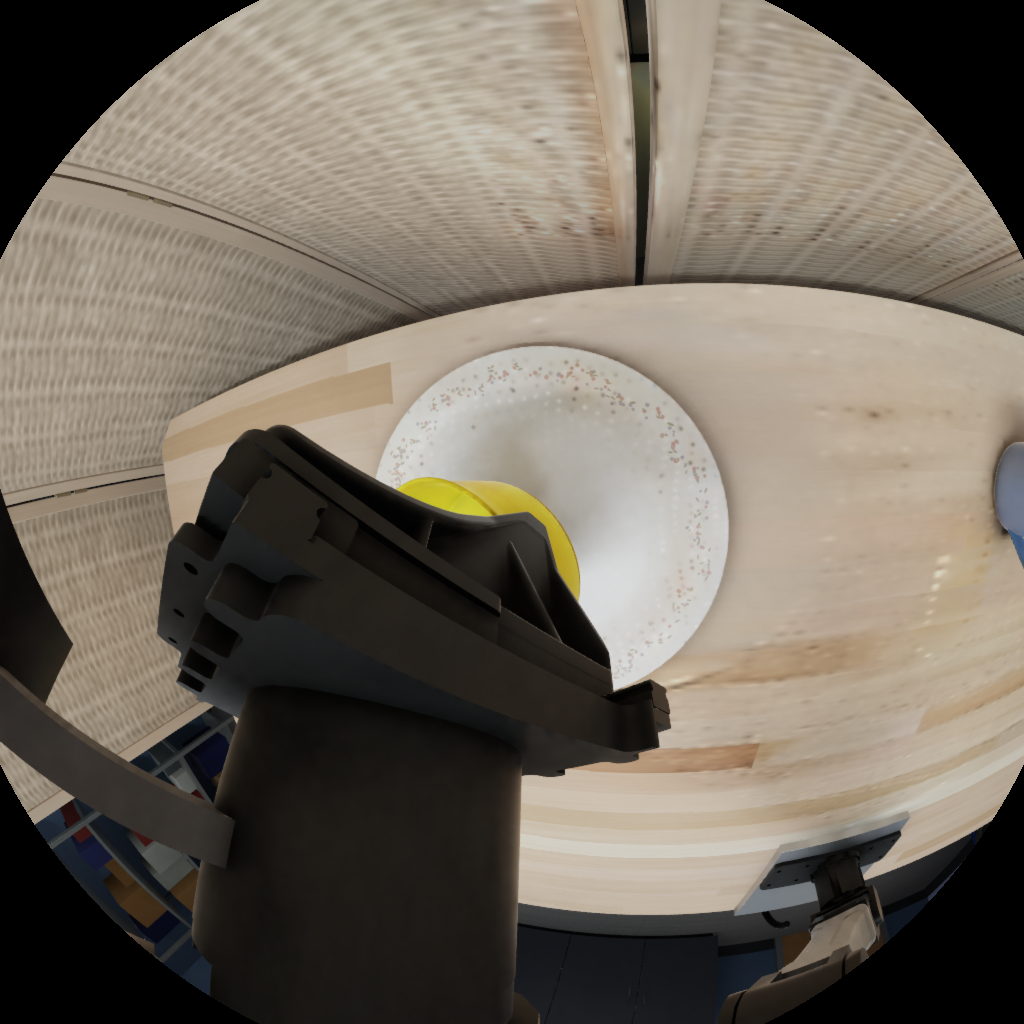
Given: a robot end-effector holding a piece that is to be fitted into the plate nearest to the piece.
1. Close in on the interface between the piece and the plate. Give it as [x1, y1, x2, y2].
[170, 240, 790, 860]
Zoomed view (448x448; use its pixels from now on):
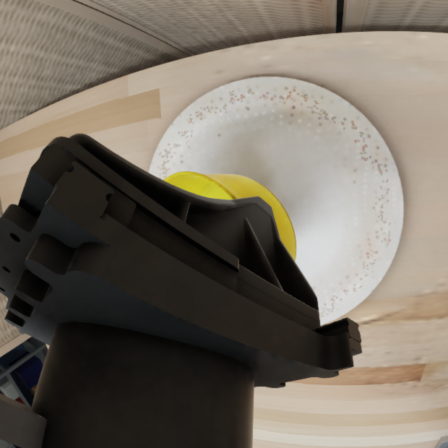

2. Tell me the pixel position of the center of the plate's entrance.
[262, 221]

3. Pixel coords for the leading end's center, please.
[242, 236]

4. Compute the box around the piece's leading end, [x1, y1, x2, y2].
[200, 176, 296, 290]

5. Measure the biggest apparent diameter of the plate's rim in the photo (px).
247

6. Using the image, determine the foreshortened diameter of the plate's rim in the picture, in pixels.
236

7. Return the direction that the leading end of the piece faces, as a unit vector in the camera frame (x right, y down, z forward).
[0.61, -0.23, 0.76]

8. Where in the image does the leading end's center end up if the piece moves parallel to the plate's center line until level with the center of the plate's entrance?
[258, 219]

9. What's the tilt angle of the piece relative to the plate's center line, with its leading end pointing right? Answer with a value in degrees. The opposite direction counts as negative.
22

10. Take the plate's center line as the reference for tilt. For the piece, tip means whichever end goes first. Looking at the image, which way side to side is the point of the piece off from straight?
Right

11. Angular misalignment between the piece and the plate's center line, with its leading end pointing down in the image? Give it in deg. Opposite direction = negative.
-4
